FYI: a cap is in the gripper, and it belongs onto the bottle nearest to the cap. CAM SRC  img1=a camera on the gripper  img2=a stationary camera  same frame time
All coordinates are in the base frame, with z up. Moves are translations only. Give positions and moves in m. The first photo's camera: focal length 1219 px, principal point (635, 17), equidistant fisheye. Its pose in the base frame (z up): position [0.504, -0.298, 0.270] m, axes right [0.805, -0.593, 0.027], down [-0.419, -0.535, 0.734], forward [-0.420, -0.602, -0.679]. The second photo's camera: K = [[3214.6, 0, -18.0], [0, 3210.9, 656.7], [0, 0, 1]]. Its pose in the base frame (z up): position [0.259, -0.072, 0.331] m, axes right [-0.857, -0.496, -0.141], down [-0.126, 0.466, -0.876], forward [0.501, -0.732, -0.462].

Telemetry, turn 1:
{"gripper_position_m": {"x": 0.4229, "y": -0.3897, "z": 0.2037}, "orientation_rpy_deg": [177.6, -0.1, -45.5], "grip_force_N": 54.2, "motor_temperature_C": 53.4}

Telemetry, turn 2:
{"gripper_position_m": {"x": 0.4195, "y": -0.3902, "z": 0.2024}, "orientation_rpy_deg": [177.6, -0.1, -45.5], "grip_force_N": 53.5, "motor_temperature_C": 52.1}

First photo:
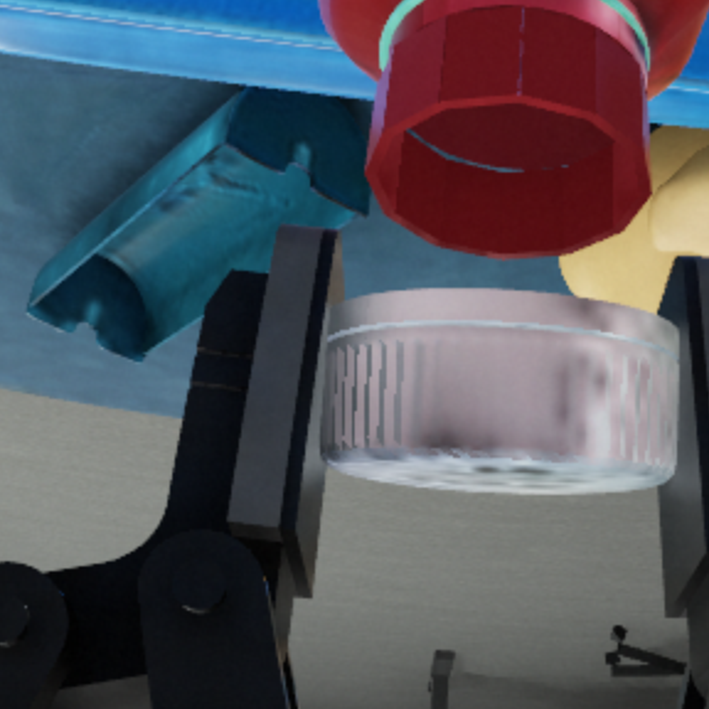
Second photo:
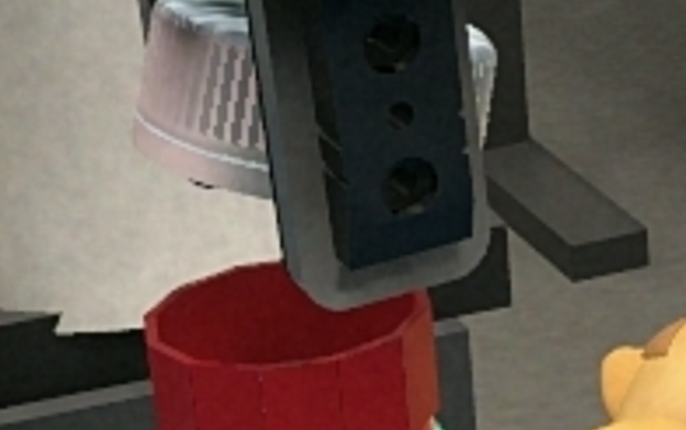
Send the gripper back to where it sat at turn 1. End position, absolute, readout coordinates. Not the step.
{"x": 0.4229, "y": -0.3897, "z": 0.2037}
